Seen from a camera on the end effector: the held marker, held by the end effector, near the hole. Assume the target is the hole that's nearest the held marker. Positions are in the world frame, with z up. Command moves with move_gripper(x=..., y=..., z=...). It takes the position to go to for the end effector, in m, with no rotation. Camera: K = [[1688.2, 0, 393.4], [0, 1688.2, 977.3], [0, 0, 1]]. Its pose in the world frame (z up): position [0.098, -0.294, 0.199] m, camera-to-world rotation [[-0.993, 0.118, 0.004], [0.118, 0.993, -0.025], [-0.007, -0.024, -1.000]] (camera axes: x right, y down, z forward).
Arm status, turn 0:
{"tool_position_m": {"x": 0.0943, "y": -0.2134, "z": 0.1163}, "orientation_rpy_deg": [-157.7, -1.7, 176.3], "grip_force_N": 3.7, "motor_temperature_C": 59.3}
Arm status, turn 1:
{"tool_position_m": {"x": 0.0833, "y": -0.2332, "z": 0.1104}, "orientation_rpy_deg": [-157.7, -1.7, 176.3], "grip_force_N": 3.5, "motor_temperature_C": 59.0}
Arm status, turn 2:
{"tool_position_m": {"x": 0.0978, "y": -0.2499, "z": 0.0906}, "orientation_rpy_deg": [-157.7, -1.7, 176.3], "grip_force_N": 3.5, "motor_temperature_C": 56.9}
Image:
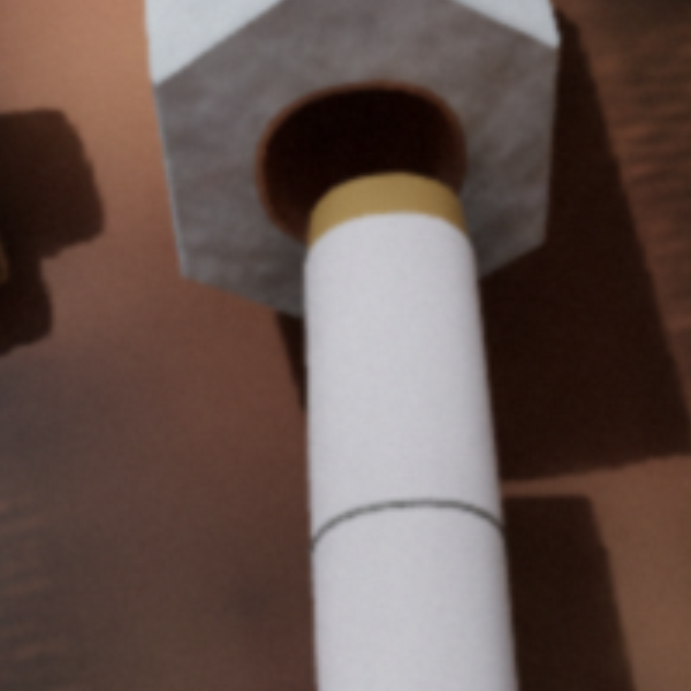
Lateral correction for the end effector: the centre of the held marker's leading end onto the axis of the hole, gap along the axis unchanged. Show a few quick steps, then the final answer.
Now at {"x": 0.0978, "y": -0.2499, "z": 0.0906}
Move by {"x": 0.0018, "y": -0.0019, "z": 0.0041}
x: 0.0978 + 0.0018 = 0.0996
y: -0.2499 - 0.0019 = -0.2518
z: 0.0906 + 0.0041 = 0.0947
Final answer: move_gripper(x=0.0996, y=-0.2518, z=0.0947)
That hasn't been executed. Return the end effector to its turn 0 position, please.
move_gripper(x=0.0943, y=-0.2134, z=0.1163)
